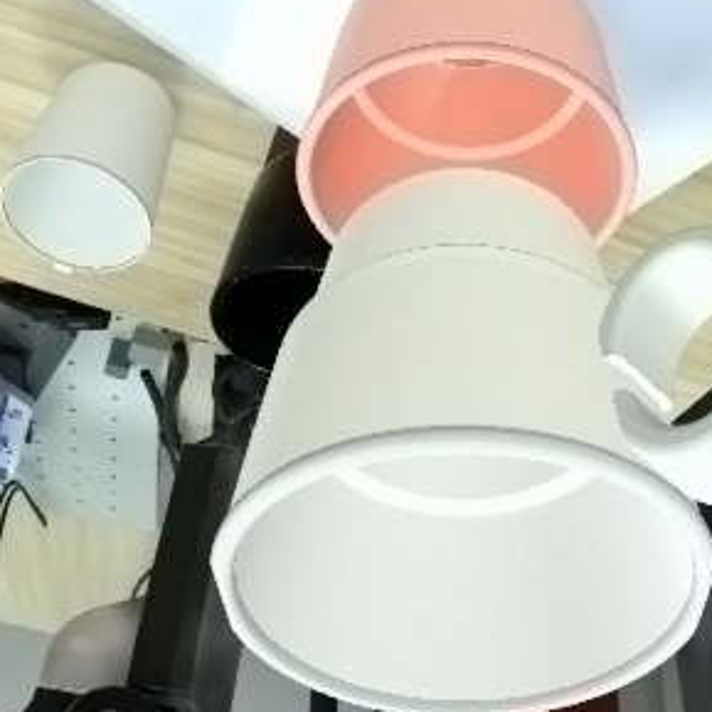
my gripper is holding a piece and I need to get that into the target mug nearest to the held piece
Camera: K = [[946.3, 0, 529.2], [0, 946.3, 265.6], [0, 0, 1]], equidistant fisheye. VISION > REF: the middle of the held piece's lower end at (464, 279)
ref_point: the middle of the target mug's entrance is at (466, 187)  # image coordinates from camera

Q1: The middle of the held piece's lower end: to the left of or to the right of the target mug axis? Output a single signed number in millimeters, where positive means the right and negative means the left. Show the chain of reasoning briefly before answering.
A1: Leading end at (464, 279), target mug at (466, 187)
Gap along the axis ≈ 18.1 mm
Pushed straight in, it lands at (465, 205)
Its miss has a component of 0.4 px to the left
Scale that way ≈ 5.45 px/mm
Offset = 0.4 / 5.45 = 0.1 mm
Final answer: -0.1
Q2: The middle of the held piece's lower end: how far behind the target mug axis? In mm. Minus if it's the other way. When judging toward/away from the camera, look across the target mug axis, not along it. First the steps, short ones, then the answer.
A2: Leading end at (464, 279), target mug at (466, 187)
Gap along the axis ≈ 18.1 mm
Pushed straight in, it lands at (465, 205)
Its miss has a component of 18.1 px away from the viewer
Scale that way ≈ 3.86 px/mm
Offset = 18.1 / 3.86 = 4.7 mm
Final answer: 4.7
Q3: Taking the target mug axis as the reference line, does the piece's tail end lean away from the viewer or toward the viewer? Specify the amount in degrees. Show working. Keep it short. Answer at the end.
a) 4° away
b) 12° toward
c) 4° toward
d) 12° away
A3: Leading end at (464, 279)
50 mm back along its center line: (463, 508)
If it were straight, that would be at (462, 548)
The difference has a component of 32.6 px toward the viewer
At about 3.03 px/mm, that's 32.6 / 3.03 = 10.8 mm
Its tail end leans asin(10.8 / 50) = 12° that way, so its leading end points away from the viewer
Final answer: b
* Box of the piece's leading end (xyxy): [330, 163, 599, 377]
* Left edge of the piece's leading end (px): (330, 278)
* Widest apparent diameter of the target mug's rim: 313 px
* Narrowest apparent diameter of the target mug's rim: 225 px
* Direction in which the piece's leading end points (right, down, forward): [-0.05, -0.60, 0.80]
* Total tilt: 12°
